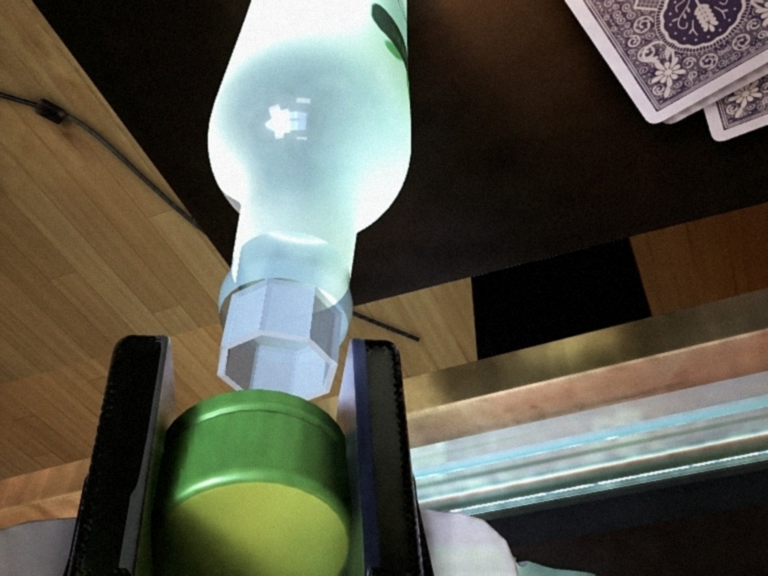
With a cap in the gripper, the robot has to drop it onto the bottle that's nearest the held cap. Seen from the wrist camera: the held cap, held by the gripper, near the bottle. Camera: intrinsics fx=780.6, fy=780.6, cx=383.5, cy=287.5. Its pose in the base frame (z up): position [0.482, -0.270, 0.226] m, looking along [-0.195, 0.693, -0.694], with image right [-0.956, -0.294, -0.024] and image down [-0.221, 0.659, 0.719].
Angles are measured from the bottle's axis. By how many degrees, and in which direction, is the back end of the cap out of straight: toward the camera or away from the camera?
15°, toward the camera
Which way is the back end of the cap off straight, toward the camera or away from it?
Toward the camera, by 15°.
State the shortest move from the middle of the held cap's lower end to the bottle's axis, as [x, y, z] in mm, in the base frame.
[-2.5, 12.5, 0.0]
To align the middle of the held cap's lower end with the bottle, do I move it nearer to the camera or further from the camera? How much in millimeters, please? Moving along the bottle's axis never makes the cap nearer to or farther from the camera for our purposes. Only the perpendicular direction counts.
Further, 12.7 mm
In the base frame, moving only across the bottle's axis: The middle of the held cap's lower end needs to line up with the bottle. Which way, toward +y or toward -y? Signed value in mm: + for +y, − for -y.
12.5
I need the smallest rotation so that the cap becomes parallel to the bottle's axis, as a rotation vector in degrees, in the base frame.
[-16, 4, 0]
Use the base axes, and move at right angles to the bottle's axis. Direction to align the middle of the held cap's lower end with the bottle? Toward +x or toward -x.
-x
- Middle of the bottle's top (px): (276, 370)
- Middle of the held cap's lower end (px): (254, 462)
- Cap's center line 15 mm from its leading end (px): (252, 546)
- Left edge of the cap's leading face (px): (156, 456)
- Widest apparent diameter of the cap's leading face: 192 px
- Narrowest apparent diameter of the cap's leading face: 139 px
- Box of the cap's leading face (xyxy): [157, 388, 349, 527]
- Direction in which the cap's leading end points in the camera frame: [-0.11, -0.53, 0.84]
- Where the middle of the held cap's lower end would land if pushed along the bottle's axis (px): (277, 323)
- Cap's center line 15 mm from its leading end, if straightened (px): (239, 562)
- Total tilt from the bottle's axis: 16°
